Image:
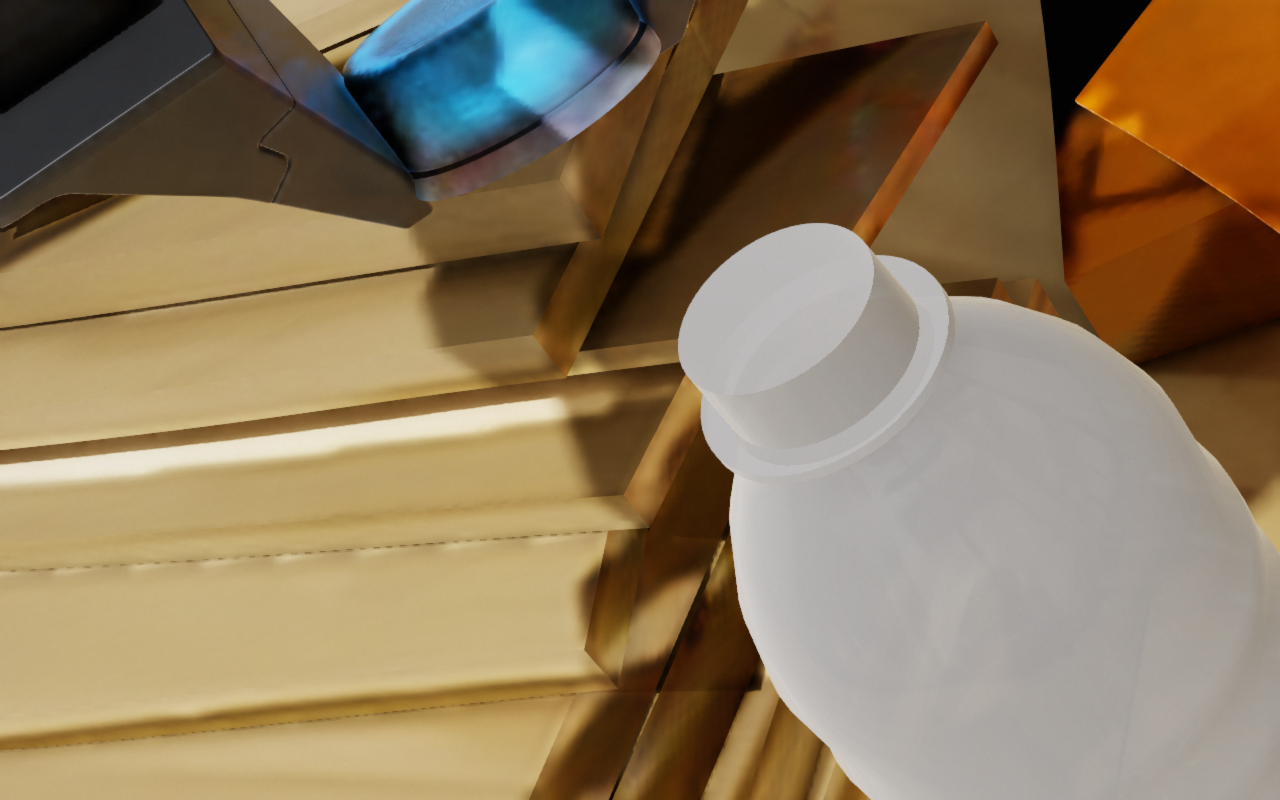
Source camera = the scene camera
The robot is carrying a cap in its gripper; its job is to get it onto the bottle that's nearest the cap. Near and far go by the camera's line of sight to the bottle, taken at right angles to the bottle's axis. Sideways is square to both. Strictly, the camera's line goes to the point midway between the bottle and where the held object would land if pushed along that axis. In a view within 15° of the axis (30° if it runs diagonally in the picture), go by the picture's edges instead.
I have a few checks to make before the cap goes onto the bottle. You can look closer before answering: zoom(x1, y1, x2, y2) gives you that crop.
zoom(350, 0, 1040, 690)
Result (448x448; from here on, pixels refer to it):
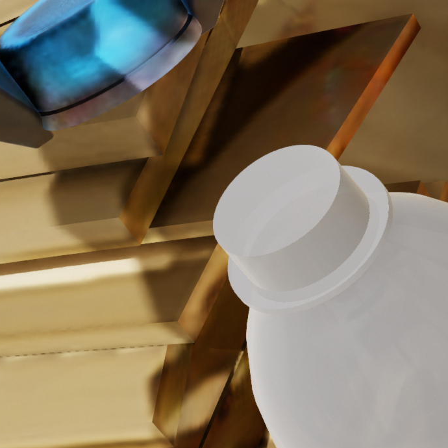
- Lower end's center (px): (121, 76)
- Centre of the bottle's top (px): (275, 199)
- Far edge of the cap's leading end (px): (106, 59)
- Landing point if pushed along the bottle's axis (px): (231, 217)
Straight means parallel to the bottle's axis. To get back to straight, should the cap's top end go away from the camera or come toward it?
Toward
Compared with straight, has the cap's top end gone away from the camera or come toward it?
Away
